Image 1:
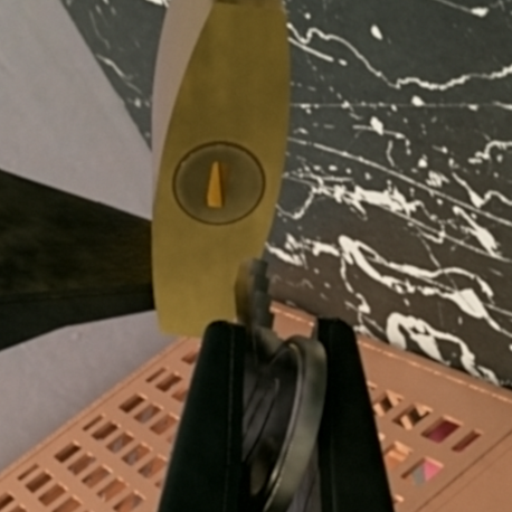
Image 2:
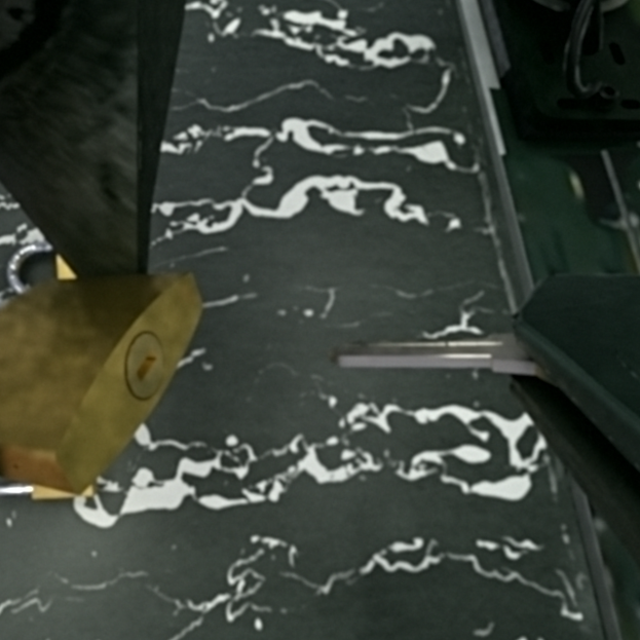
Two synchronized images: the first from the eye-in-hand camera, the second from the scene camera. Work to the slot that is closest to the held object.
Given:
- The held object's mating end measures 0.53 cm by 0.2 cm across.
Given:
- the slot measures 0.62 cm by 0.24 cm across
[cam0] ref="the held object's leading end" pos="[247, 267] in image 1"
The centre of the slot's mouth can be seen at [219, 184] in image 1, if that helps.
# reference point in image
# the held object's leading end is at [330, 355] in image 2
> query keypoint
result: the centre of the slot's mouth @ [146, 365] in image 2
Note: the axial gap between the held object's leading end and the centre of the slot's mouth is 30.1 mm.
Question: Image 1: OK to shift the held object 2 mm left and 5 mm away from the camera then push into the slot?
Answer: No. Tilt the held object's rear end 3° away from the camera, pivoting on its leading end. Roll it 11° counterclockwise, as seen from its rear end. Then make that move, and push it straight in.

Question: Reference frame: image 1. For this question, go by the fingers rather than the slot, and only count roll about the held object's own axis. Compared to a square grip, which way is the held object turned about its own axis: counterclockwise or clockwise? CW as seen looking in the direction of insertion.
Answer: Clockwise
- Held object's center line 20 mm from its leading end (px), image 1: [258, 367]
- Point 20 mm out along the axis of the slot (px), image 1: [227, 263]
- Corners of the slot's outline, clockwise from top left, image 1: [213, 161], [232, 163], [224, 207], [206, 205]
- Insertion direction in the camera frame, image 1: [-0.01, -0.50, 0.86]
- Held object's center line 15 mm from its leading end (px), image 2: [441, 354]
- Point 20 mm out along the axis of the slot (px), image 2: [255, 371]
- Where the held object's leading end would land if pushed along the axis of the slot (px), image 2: [161, 349]
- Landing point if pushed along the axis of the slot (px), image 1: [231, 147]
